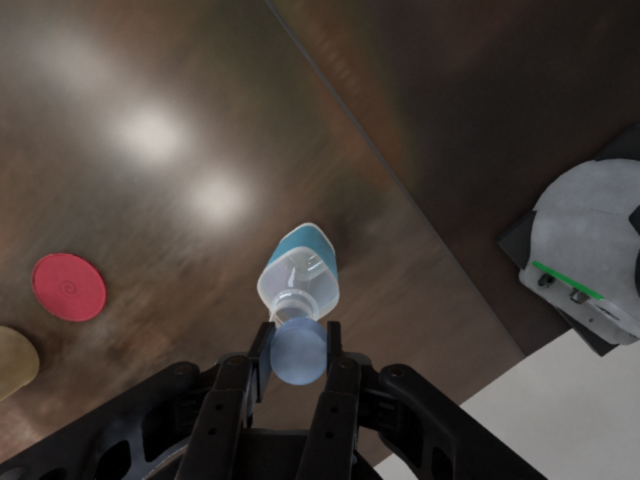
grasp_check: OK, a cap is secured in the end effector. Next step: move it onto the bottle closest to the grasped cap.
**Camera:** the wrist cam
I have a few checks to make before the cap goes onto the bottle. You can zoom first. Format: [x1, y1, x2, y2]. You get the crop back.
[240, 300, 350, 410]
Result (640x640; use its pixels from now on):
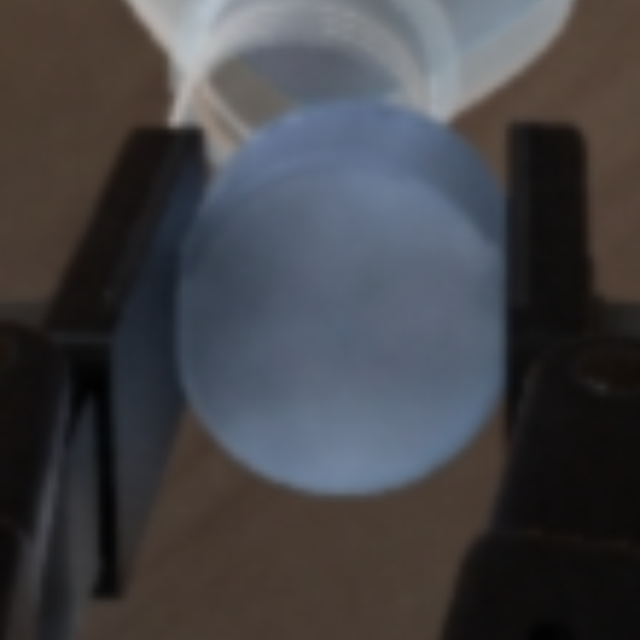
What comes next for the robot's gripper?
Swing the cap's back end 2.4 degrees right and 13.9 degrees away from the camera, pivoting on its leading end. Shift the cap 7.4 mm left and 1.5 mm towards the camera. Then push it straight on.
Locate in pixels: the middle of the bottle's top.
(298, 151)
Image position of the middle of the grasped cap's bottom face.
(356, 258)
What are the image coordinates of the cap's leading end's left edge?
(195, 230)
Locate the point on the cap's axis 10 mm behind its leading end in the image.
(347, 300)
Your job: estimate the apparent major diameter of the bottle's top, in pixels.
261
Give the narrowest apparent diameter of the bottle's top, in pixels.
229
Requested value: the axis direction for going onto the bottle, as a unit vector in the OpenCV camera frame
[0.02, -0.26, 0.97]
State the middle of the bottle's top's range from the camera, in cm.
18.5 cm
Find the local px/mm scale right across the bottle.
9.8
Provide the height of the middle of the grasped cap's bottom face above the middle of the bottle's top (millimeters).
14.3
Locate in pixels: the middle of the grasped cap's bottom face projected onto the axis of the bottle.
(281, 232)
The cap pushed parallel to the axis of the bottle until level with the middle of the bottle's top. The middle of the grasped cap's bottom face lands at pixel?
(367, 175)
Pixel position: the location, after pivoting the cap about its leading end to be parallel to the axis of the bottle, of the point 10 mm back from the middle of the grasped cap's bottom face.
(347, 326)
